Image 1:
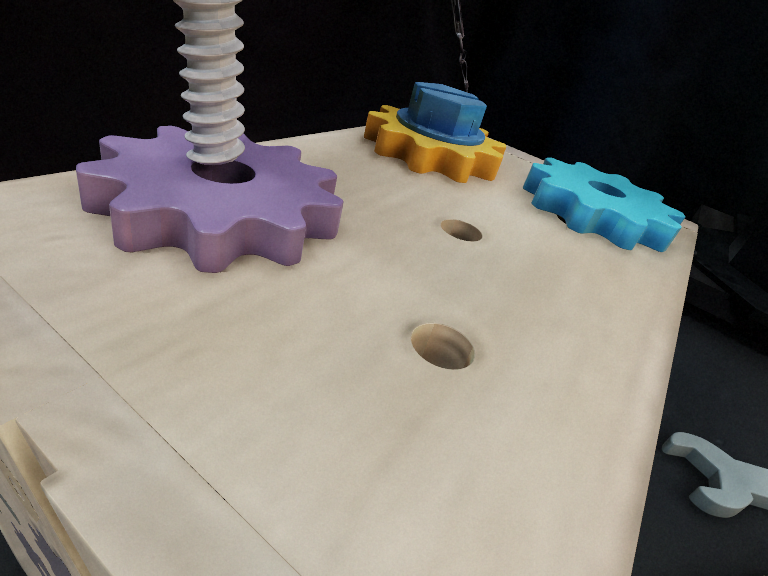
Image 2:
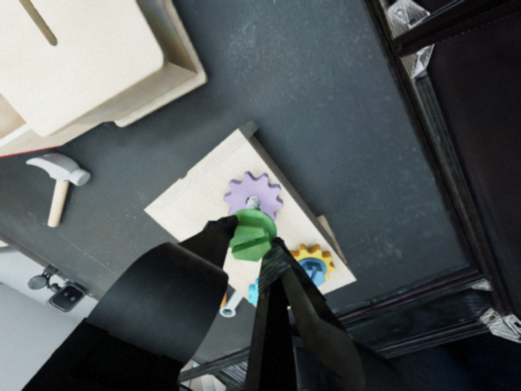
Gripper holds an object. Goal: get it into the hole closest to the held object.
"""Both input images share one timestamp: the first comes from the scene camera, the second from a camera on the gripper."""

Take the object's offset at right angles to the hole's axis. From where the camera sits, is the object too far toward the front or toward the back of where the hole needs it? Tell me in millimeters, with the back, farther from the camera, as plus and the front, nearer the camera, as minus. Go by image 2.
-2.3 mm

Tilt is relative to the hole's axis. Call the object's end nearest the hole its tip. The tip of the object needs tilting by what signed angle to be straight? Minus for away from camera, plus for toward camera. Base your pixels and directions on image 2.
+3.9°

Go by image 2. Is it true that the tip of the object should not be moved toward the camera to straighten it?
No
